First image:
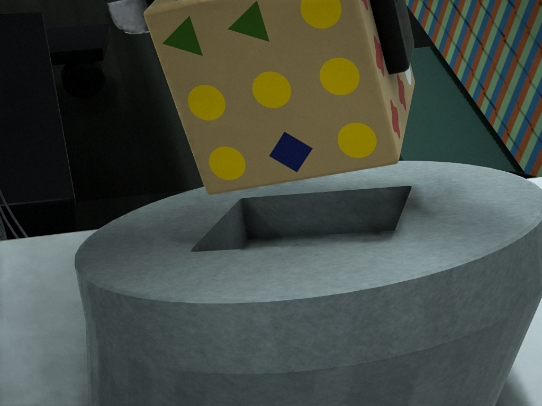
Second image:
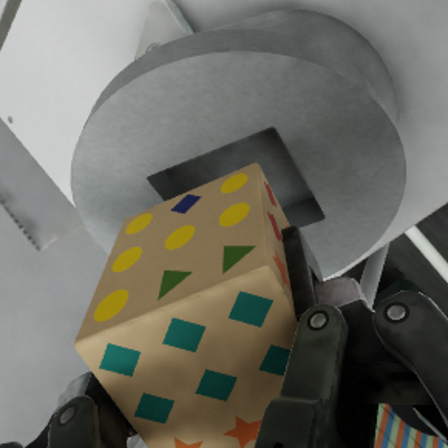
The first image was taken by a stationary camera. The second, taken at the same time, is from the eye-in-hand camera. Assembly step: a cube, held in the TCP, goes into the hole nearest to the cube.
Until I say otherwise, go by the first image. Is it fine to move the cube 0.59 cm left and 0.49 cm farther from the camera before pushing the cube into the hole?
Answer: No. Swing the cube's rear end 9° right and 12° farther from the camera, pivoting on its leading end. Then make that move, and guide it straight in.

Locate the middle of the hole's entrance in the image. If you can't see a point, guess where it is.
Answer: (307,216)

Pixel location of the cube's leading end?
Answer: (316,138)

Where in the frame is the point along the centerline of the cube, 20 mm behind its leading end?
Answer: (299,79)

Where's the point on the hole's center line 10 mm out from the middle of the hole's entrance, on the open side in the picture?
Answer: (303,186)

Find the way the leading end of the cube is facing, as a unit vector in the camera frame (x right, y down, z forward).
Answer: [0.28, 0.86, 0.43]

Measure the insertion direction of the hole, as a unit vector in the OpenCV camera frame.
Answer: [0.13, 0.96, 0.25]

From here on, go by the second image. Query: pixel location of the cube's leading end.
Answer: (221,247)

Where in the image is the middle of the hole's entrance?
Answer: (239,198)

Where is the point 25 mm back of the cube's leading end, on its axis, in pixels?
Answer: (219,294)

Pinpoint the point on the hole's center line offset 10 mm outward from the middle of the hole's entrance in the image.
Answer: (240,216)

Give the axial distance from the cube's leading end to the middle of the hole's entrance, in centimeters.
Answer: 2.58

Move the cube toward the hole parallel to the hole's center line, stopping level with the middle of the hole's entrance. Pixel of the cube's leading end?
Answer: (222,199)

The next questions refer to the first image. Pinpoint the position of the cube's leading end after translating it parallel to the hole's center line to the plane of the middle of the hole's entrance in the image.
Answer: (326,218)
